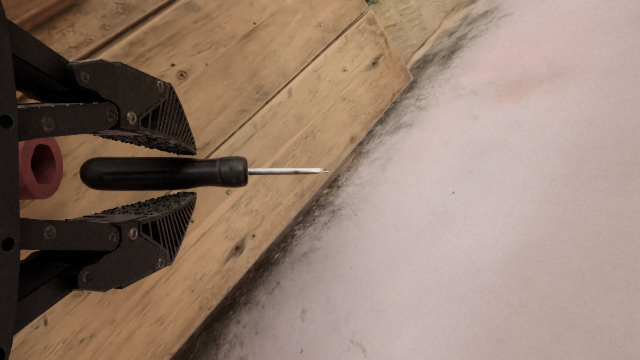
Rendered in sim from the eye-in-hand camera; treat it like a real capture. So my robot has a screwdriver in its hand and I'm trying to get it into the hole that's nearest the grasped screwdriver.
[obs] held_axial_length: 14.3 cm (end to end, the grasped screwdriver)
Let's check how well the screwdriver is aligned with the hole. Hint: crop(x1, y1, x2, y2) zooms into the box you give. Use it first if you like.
crop(0, 50, 280, 330)
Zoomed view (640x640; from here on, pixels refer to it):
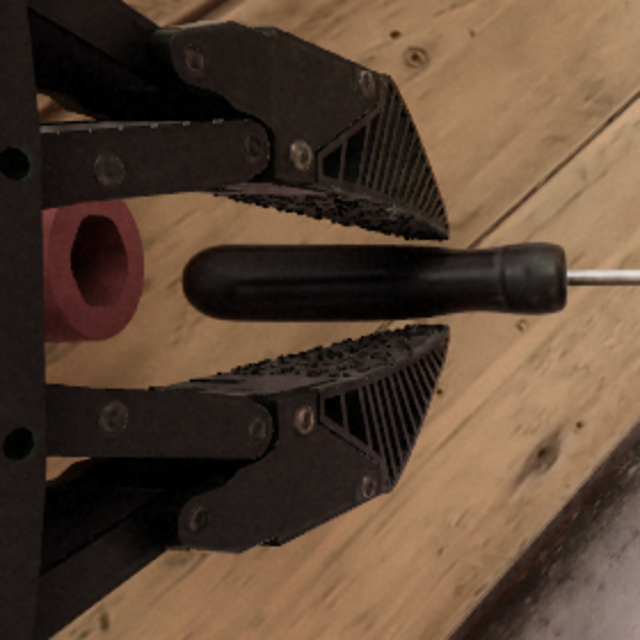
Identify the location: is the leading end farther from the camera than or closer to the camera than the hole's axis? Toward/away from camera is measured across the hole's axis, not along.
Farther
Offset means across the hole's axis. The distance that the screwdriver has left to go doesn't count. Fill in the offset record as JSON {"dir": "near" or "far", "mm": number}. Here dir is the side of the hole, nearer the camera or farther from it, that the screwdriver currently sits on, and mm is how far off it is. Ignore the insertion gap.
{"dir": "far", "mm": 8.2}
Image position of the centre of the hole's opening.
(100, 261)
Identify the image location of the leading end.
(186, 282)
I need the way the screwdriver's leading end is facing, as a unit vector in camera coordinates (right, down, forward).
[-0.98, 0.01, -0.20]
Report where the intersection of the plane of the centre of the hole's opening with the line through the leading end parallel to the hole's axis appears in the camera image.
(122, 283)
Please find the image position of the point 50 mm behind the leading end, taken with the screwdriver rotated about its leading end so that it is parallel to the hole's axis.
(405, 278)
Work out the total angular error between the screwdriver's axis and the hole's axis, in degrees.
1 degree
